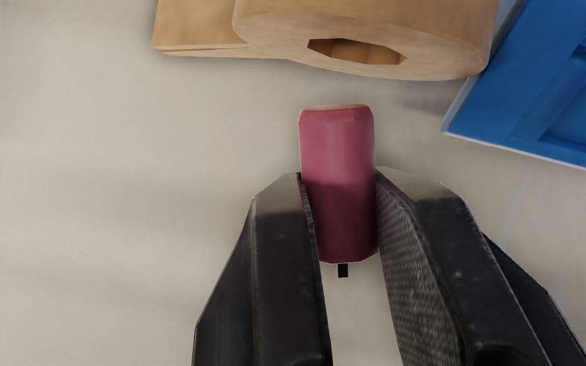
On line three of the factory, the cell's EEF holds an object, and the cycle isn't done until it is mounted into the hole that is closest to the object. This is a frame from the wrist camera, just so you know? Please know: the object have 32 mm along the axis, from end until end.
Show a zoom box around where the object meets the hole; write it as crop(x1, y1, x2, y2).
crop(110, 10, 440, 340)
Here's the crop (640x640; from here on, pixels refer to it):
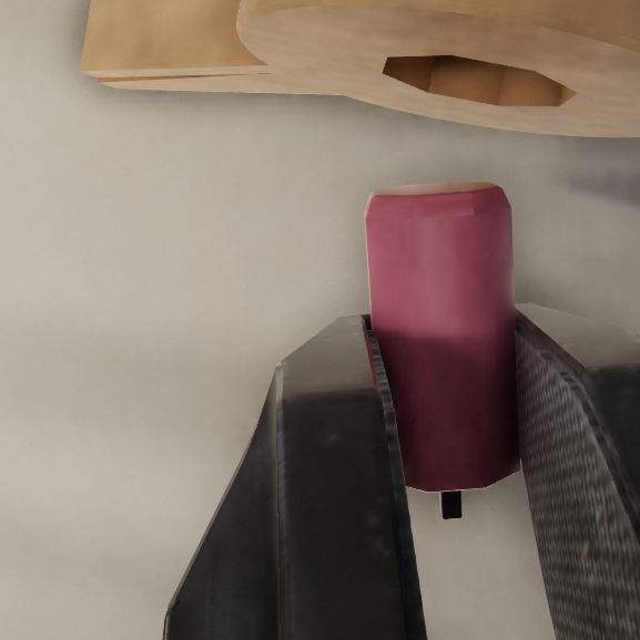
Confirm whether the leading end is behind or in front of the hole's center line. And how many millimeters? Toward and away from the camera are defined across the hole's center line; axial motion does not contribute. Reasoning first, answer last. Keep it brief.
Leading end at (434, 187), hole at (476, 82)
Gap along the axis ≈ 8.5 mm
Pushed straight in, it lands at (451, 95)
Its miss has a component of 16.4 px away from the viewer
Scale that way ≈ 2.37 px/mm
Offset = 16.4 / 2.37 = 6.9 mm
=> behind, 6.9 mm
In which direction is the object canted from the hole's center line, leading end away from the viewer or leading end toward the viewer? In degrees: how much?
toward, 11°
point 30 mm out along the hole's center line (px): (414, 431)
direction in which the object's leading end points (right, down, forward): [-0.07, -0.97, -0.21]
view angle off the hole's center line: 78°
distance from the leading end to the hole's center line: 7.2 mm
